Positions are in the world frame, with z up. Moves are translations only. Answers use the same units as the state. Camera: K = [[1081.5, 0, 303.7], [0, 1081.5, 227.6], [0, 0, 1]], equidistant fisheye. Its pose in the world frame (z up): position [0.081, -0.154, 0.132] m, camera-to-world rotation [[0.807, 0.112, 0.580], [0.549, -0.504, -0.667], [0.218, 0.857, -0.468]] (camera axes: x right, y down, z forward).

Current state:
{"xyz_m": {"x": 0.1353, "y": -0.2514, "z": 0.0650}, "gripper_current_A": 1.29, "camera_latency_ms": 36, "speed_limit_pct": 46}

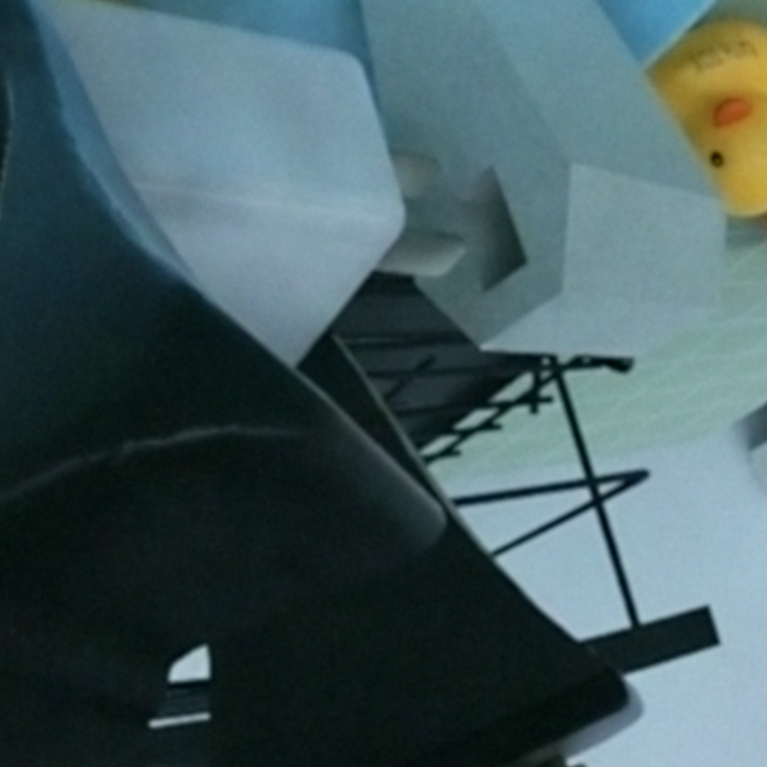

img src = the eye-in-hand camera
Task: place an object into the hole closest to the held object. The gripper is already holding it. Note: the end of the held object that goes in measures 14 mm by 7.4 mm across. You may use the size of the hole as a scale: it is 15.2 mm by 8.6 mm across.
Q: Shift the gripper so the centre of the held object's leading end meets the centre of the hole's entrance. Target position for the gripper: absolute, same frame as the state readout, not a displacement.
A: {"x": 0.1431, "y": -0.2512, "z": 0.0658}
